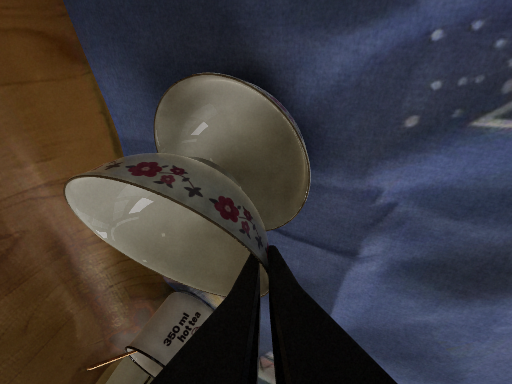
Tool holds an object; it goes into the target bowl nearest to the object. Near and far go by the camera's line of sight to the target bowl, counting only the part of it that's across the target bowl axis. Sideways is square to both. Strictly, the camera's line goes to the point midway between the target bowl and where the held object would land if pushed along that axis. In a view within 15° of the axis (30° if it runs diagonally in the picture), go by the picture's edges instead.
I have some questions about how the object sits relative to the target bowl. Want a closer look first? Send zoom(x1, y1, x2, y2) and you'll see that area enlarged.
zoom(70, 10, 340, 280)
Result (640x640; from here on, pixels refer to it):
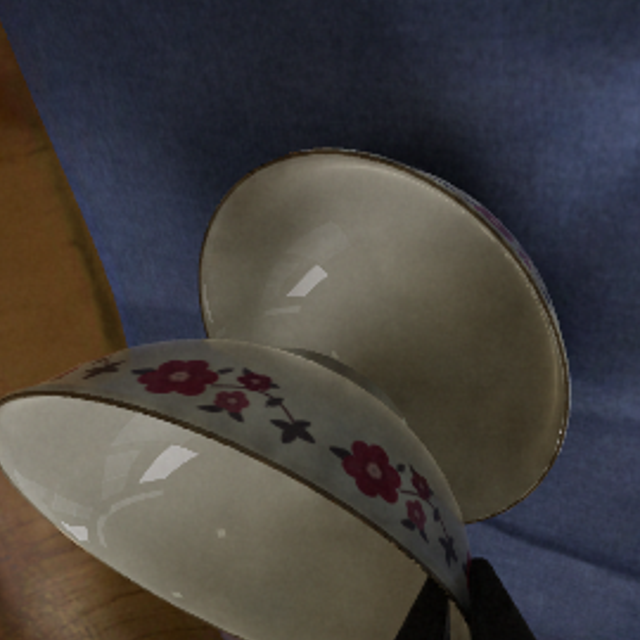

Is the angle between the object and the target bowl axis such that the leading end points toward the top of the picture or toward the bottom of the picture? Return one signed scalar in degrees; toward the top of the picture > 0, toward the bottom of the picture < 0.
13

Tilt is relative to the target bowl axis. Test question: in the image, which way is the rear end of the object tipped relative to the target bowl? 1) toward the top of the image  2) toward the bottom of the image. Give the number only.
2

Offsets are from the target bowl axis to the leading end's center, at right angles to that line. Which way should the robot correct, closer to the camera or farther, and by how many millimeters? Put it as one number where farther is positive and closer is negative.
-5.3 mm

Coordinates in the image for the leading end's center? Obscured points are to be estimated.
[325, 414]

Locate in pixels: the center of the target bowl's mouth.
[366, 369]

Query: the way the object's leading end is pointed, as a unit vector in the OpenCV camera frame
[0.33, -0.75, 0.57]

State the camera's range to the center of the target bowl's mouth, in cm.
14.4 cm

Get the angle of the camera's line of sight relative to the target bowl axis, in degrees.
44 degrees

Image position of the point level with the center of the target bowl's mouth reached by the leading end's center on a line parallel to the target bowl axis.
[357, 383]

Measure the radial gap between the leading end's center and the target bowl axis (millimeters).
5.3 mm
